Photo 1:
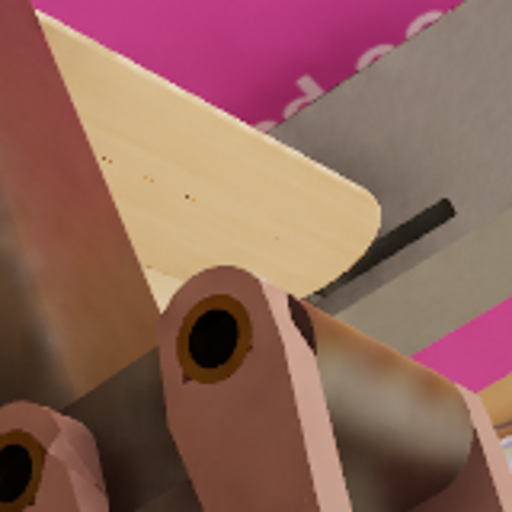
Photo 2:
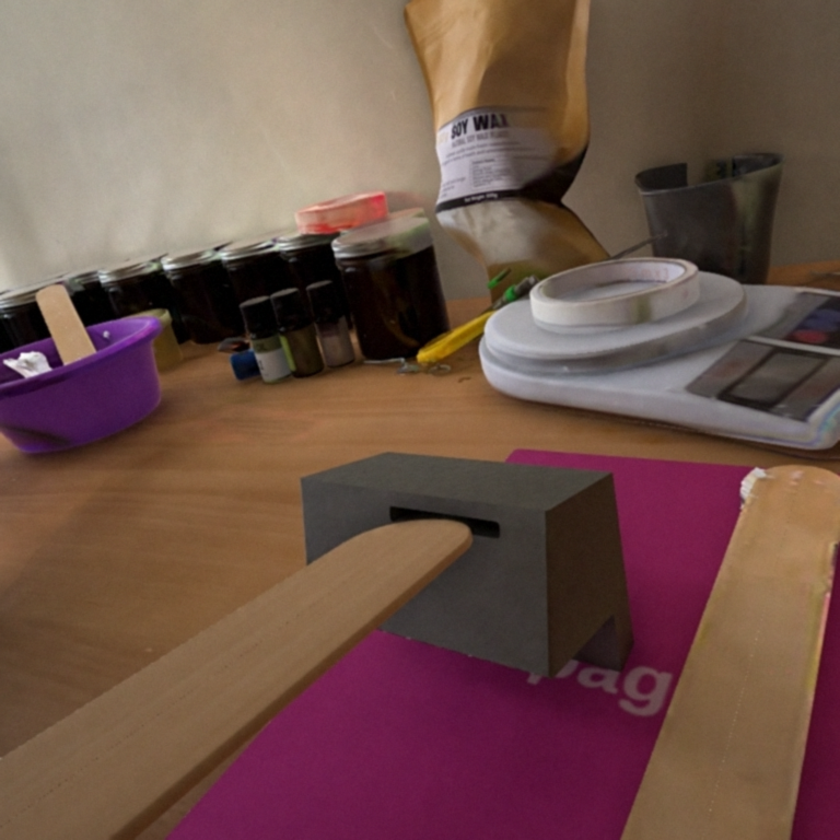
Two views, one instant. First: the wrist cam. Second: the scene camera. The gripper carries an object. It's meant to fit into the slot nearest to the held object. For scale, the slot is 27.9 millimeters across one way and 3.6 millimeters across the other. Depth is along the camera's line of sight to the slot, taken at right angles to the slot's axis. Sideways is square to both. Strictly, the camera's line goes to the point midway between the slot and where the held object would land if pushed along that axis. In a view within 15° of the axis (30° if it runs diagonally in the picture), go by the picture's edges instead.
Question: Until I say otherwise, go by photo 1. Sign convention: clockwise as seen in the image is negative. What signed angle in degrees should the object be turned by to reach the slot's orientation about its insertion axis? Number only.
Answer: -7
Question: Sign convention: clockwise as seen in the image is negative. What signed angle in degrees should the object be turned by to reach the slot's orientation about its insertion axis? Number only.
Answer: -7
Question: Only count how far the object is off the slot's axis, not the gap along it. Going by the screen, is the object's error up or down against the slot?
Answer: The error is down on the screen.
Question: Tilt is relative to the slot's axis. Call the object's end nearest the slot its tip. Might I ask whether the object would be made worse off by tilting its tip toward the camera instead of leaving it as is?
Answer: Yes
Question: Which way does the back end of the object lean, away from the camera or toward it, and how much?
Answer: Away from the camera, 6 degrees.
